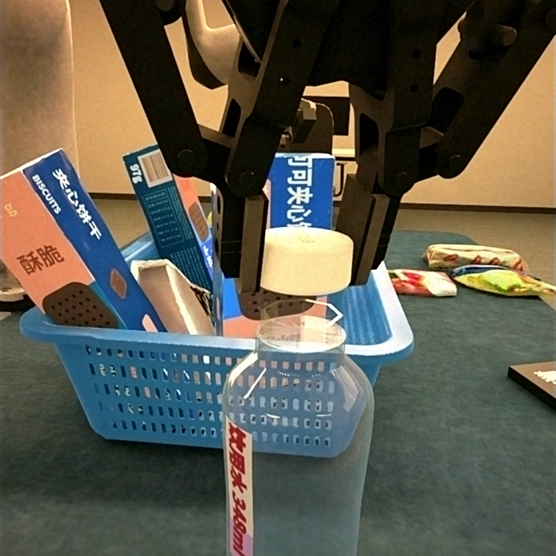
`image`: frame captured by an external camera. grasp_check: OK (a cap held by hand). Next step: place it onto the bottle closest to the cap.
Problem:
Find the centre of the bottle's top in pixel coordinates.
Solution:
x=301, y=312

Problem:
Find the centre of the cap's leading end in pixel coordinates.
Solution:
x=301, y=280

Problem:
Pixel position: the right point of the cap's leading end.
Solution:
x=349, y=282

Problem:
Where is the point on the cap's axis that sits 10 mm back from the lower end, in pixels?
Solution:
x=302, y=254

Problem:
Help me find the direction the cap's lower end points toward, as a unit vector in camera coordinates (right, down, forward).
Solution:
[-0.03, 0.95, 0.31]

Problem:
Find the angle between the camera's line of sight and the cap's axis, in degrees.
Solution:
72

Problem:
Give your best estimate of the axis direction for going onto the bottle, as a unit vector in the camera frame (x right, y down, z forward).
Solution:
[-0.03, 0.95, 0.30]

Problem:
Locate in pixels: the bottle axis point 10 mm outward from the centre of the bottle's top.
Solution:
x=302, y=287

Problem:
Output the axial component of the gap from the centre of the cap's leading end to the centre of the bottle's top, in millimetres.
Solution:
12

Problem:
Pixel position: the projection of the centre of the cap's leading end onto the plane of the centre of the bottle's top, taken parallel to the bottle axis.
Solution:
x=299, y=310

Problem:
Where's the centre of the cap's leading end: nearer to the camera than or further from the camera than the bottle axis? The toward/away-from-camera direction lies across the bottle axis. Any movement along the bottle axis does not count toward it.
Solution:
Further

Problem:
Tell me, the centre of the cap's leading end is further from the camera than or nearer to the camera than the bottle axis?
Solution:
Further

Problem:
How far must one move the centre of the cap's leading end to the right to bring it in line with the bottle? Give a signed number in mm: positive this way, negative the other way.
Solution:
1

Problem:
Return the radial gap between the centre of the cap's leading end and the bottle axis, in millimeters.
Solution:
2
